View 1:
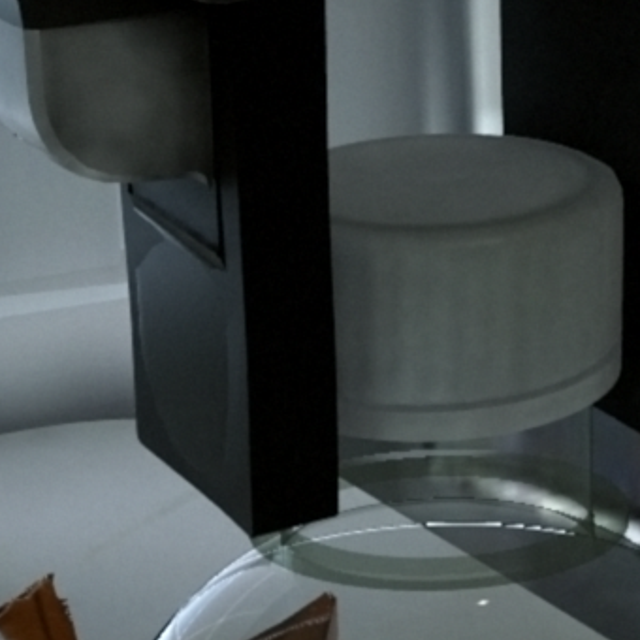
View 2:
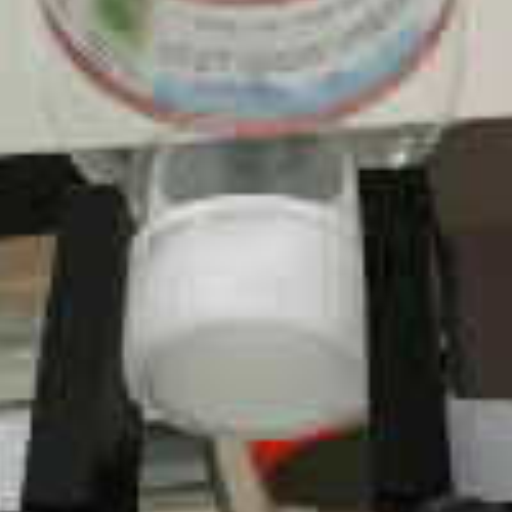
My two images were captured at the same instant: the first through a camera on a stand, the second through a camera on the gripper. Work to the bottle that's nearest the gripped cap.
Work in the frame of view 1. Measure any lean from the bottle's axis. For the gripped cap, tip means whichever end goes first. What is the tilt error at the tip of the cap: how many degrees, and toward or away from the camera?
7° away from the camera
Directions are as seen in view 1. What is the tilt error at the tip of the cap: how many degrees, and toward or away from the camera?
7° away from the camera
